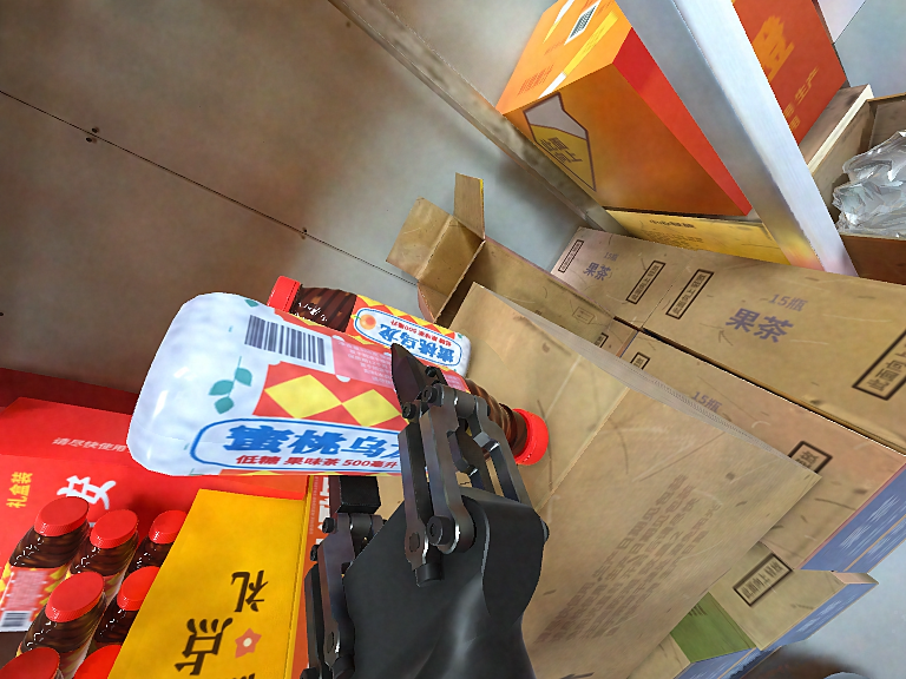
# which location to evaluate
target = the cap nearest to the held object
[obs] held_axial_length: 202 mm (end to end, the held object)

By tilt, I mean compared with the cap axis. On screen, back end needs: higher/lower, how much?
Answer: Higher, 3°

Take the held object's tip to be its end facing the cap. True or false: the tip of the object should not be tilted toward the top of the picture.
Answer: True

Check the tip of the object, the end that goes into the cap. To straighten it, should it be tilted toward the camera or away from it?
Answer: Toward the camera

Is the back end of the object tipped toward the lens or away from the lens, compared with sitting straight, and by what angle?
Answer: Toward the lens, 10°

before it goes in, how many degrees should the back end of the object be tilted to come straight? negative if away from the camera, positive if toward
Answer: -10°
